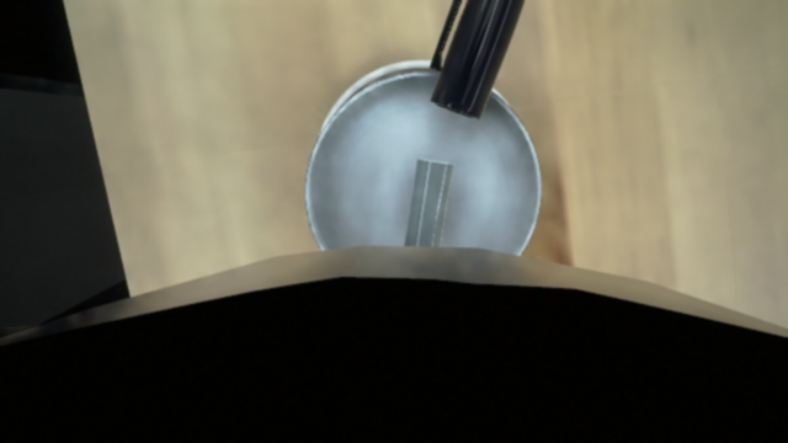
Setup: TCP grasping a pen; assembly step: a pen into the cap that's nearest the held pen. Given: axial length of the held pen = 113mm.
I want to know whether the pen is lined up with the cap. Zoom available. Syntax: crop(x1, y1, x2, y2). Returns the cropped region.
crop(320, 70, 500, 250)
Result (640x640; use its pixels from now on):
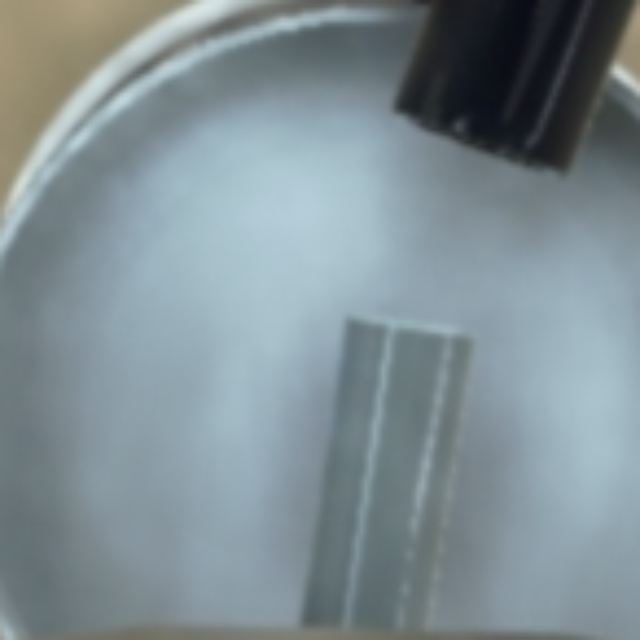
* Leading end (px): (410, 325)
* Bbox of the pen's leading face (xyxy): [345, 315, 475, 335]
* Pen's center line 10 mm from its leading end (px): (388, 469)
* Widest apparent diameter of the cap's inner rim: 152 px
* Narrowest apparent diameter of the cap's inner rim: 6 px
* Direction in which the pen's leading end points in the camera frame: [0.15, -0.98, -0.16]
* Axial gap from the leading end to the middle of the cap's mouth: 12.9 mm
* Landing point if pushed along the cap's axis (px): (478, 145)
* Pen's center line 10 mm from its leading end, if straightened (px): (359, 461)
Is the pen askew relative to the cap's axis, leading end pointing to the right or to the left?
Left
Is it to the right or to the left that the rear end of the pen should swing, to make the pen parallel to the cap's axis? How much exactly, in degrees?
11.8° left
